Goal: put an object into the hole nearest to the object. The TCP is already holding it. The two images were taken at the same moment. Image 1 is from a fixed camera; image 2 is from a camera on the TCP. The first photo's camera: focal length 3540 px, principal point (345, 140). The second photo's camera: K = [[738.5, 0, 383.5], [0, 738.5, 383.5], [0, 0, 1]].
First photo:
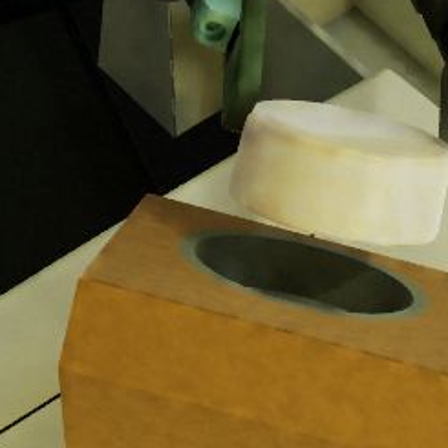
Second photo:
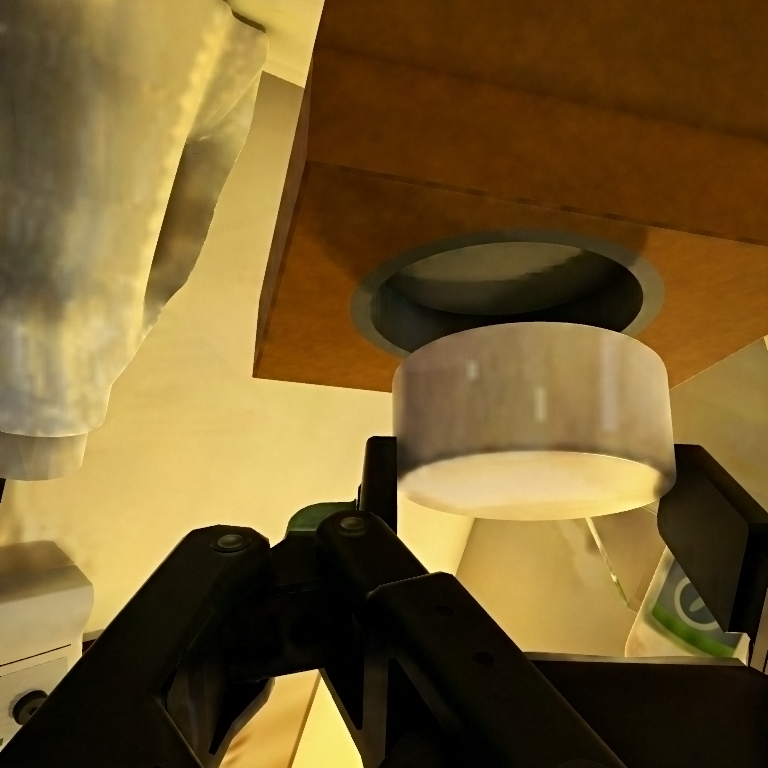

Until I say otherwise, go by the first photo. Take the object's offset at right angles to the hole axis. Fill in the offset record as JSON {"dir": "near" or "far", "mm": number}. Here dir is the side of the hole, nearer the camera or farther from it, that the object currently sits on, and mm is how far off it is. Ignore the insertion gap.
{"dir": "far", "mm": 2.7}

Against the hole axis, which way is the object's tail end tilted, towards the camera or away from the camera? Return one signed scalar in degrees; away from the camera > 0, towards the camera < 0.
+1.5

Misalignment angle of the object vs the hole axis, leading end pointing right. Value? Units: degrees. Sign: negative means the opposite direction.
+1.2

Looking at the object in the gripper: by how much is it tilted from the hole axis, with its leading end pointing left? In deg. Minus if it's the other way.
-1.2

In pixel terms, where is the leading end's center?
(331, 215)

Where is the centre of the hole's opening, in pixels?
(304, 273)

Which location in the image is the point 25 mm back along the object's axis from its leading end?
(350, 132)

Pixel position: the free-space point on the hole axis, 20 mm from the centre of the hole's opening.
(320, 208)

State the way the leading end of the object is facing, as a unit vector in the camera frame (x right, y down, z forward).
[-0.21, 0.96, 0.20]

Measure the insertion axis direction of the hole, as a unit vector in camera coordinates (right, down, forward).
[-0.23, 0.95, 0.22]

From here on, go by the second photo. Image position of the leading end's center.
(524, 380)

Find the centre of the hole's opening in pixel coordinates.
(502, 314)

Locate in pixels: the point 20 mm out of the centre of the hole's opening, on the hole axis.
(506, 390)

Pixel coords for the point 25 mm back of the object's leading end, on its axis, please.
(529, 484)

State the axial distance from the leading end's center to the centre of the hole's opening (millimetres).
18.0 mm

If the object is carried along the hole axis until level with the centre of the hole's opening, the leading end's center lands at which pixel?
(521, 310)

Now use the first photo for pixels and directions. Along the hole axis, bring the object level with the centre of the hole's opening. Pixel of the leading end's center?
(317, 274)
